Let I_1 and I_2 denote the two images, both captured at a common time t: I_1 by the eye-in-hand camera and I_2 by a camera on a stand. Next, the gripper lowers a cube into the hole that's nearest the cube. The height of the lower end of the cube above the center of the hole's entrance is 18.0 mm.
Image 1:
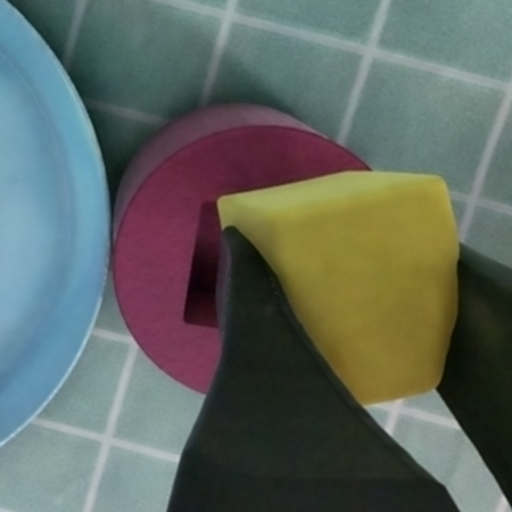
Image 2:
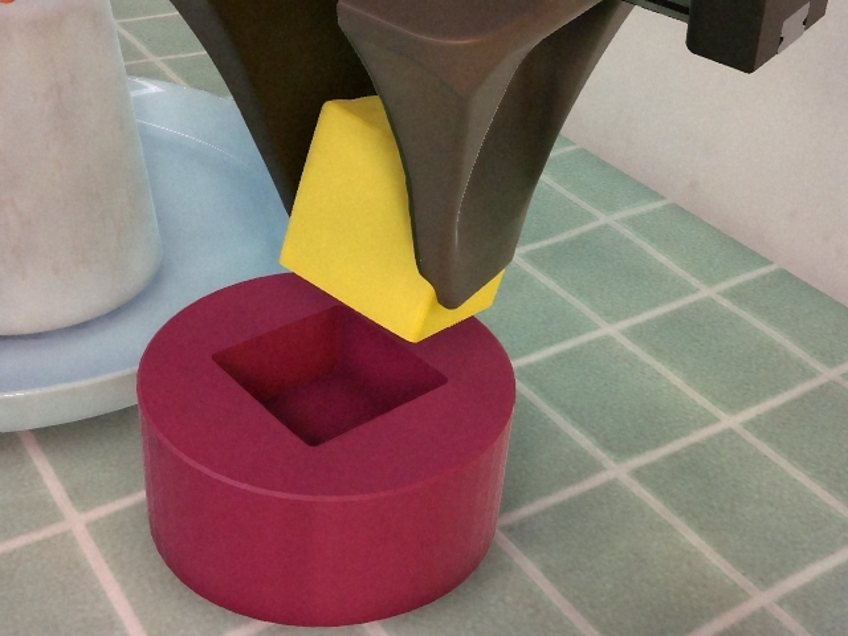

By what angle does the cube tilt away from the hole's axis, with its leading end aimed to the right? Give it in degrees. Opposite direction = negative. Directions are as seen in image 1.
-6
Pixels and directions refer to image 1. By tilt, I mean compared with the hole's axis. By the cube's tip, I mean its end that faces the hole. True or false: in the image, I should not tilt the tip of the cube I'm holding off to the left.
True
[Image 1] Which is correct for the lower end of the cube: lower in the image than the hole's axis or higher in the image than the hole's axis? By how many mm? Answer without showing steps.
Higher, 12.3 mm
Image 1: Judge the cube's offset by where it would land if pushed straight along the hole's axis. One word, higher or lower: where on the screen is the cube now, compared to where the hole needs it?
higher
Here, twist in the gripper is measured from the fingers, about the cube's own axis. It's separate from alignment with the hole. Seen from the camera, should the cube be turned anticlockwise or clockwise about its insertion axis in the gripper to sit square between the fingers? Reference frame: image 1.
Clockwise
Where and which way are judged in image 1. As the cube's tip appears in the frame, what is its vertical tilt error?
Tip tilted down
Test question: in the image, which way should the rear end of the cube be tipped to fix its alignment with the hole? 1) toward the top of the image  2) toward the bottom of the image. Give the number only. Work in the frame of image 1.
2
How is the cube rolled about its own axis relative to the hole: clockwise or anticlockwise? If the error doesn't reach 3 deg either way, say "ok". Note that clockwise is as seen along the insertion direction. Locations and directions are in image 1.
Anticlockwise
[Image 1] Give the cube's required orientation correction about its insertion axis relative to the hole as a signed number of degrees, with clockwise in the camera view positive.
16°
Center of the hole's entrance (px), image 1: [259, 270]
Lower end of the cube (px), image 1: [300, 256]
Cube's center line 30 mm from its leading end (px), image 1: [373, 286]
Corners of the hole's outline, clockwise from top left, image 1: [201, 195], [340, 214], [316, 342], [181, 324]
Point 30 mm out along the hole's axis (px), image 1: [296, 336]
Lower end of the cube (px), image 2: [388, 283]
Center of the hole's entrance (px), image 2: [329, 368]
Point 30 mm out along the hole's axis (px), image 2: [332, 246]
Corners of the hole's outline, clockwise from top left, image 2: [206, 356], [344, 301], [451, 381], [310, 449]
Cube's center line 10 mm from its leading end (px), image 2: [403, 241]
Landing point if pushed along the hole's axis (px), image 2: [383, 353]
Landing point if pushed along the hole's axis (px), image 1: [277, 226]
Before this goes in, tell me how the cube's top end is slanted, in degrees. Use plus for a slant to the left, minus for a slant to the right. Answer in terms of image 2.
-15°
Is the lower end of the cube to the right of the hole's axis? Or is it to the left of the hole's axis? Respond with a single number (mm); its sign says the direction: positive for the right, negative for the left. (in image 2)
11.5
